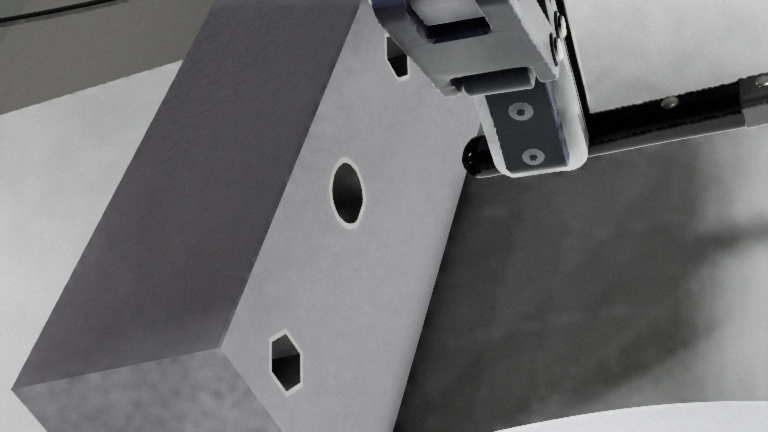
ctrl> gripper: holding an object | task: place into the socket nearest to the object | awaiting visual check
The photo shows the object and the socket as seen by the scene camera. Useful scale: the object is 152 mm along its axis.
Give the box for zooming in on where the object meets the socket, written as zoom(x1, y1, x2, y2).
zoom(300, 0, 700, 400)
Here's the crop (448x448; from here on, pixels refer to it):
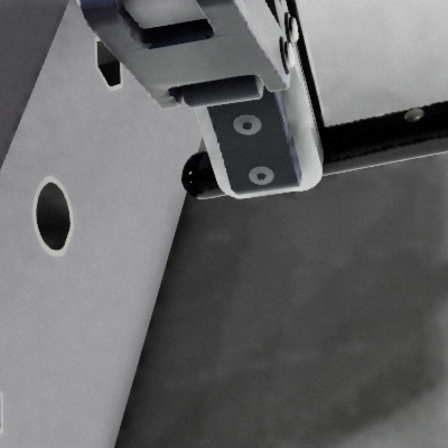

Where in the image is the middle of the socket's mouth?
[53, 216]

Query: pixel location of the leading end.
[182, 179]

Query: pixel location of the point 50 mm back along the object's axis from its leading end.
[408, 133]

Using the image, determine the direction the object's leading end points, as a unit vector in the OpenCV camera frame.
[-0.94, 0.18, 0.29]

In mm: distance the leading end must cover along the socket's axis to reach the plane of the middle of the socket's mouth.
31.8 mm

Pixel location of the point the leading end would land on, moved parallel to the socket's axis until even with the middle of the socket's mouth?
[58, 209]

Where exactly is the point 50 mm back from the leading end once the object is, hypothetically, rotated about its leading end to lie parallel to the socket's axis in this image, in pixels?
[397, 126]

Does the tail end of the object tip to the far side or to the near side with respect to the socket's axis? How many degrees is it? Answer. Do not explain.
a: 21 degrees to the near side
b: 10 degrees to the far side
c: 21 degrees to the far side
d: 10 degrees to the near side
b

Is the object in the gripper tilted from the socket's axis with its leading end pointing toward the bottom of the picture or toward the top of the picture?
Up

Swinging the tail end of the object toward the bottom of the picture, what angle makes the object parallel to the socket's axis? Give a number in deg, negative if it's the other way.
-2

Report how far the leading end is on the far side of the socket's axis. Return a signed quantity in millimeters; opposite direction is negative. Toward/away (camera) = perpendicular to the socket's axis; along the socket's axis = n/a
3.0

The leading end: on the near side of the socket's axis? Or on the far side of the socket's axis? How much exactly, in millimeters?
Far side, 3.0 mm
